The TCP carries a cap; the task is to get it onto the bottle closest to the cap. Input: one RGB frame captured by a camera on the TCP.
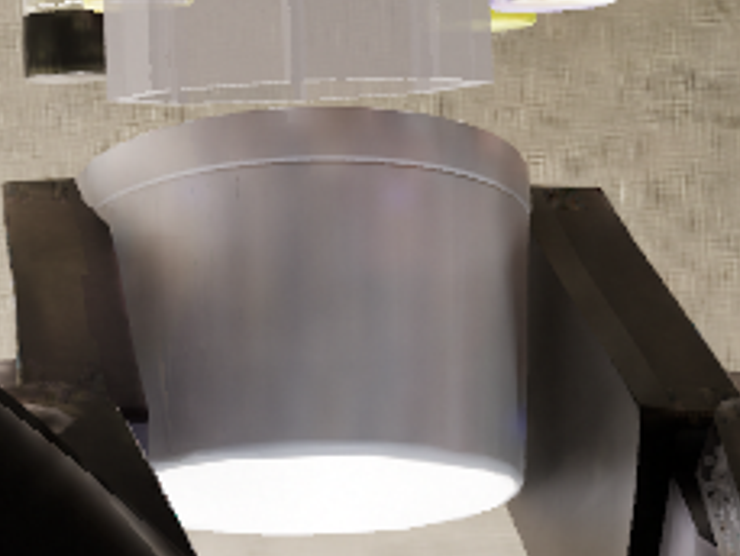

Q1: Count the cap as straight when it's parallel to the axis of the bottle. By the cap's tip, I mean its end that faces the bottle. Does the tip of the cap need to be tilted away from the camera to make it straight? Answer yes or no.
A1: no
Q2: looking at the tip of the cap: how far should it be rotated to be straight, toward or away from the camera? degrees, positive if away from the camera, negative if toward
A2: -18.2°
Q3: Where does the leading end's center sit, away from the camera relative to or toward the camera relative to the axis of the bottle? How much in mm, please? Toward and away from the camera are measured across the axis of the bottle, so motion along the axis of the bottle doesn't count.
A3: Can't tell exactly from this view: somewhere between 10.0 mm toward and 8.0 mm away. A closer look or another angle would help.
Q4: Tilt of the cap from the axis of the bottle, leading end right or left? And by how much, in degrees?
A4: Left, 0.2°
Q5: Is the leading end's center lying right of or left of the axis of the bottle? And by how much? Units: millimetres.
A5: Left, 0.2 mm
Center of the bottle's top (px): (296, 91)
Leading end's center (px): (296, 184)
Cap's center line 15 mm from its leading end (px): (305, 382)
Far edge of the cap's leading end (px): (299, 250)
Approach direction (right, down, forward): [-0.04, -1.00, 0.01]
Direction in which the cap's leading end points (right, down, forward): [0.02, -0.95, 0.32]
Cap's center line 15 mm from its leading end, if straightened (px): (304, 387)
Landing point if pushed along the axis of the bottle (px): (293, 93)
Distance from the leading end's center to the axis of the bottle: 2.4 mm
